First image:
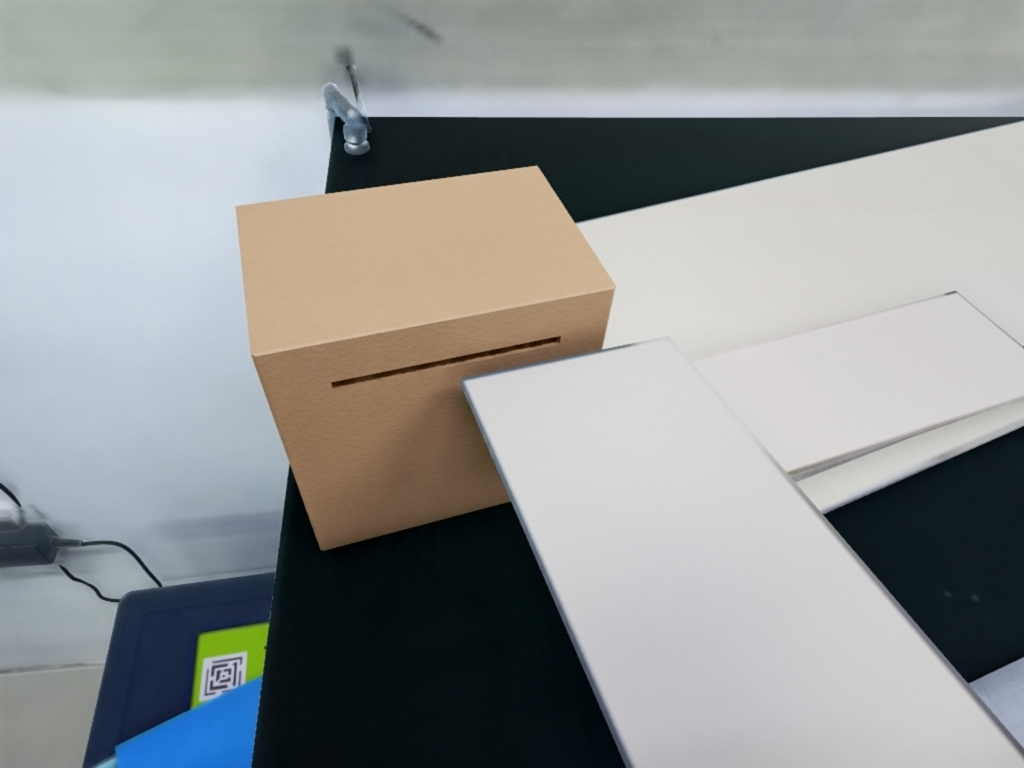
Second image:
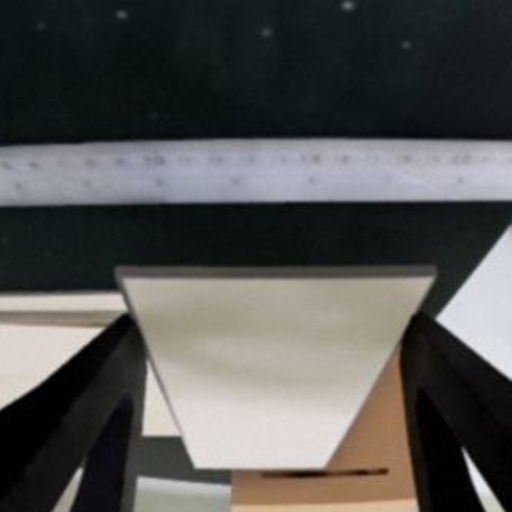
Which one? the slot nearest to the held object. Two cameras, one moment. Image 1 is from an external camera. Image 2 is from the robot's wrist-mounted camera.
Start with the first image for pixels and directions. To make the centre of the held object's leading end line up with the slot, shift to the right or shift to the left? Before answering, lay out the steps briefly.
Leading end at (568, 358), slot at (451, 362)
Gap along the axis ≈ 4.2 mm
Pushed straight in, it lands at (561, 346)
Its miss has a component of 107.5 px to the right
Scale that way ≈ 4.38 px/mm
Offset = 107.5 / 4.38 = 24.5 mm
Answer: left
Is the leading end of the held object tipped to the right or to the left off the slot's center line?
left
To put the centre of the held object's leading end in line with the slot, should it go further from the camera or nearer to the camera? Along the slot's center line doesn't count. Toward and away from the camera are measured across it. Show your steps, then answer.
The first image: leading end at (568, 358), slot at (451, 362)
The second image: leading end at (260, 467), slot at (325, 474)
Let g be the gap along the axis, d the offset away from the first image's camera, and s the offset to the right in the first image
s ≈ 24.5 mm
In the first image it looks 8.4 mm out along the axis: 0.75 g + 0.66 d - 0.07 s = 8.4
In the second image it looks -25.4 mm across the axis (right is positive): -0.67 d - 0.74 s = -25.4
Solving: g = 3.9 mm, d = 10.9 mm
Answer: nearer
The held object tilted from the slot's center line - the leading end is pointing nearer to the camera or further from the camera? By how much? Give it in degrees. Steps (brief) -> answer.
Leading end at (568, 358)
50 mm back along its center line: (677, 527)
If it were straight, that would be at (668, 548)
The difference has a component of 13.1 px nearer to the camera
At about 2.1 px/mm, that's 13.1 / 2.1 = 6.2 mm
Its back end leans asin(6.2 / 50) = 7° that way, so its leading end points further from the camera
Answer: 7° further
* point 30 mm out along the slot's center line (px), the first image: (491, 470)
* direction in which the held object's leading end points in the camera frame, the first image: [-0.33, -0.63, 0.71]
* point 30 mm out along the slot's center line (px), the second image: (335, 449)
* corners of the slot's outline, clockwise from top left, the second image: (261, 472), (388, 468), (388, 474), (261, 478)
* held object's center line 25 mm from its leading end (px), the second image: (261, 454)
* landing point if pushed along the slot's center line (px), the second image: (259, 470)
